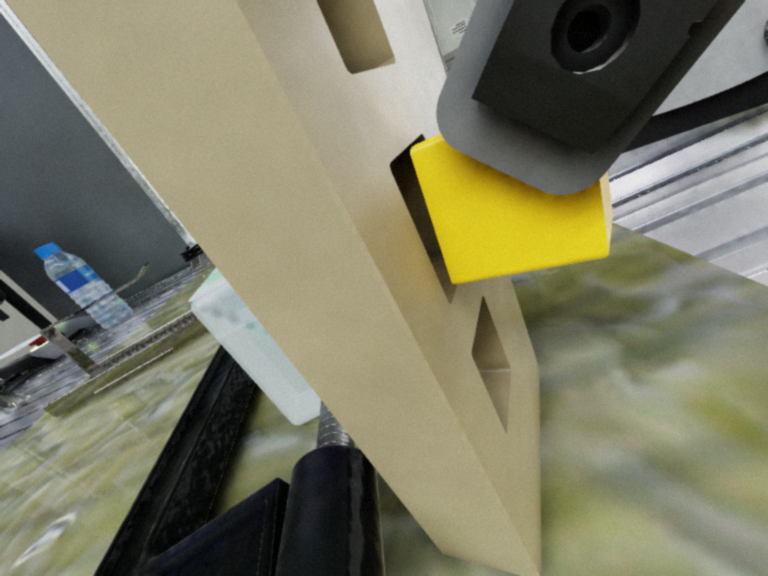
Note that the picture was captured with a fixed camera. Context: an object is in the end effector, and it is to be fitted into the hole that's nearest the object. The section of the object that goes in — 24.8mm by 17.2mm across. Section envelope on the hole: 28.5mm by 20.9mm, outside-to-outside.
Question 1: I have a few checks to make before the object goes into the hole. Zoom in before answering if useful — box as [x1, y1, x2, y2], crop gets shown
[200, 0, 570, 370]
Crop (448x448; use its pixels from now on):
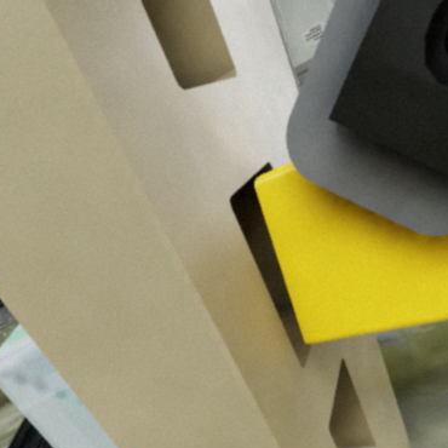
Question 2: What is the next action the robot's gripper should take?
Roll the object 8° counterclockwise, as seen from its rear end. Then guide it straight in.
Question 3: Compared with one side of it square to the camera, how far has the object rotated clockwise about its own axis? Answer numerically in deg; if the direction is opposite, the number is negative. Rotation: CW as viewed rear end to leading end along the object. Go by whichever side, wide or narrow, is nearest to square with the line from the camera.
-12
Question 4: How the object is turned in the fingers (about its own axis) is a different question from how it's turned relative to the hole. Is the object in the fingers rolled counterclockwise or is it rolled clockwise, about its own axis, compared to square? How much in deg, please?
Clockwise, 5°
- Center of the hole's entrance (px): [286, 263]
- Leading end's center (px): [295, 252]
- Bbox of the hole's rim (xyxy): [227, 160, 323, 371]
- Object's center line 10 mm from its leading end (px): [361, 233]
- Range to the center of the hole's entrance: 6.6 cm
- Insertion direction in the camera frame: [-0.84, 0.16, 0.52]
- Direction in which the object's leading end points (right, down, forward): [-0.85, 0.15, 0.50]
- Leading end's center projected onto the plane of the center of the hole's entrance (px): [281, 256]
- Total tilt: 2°
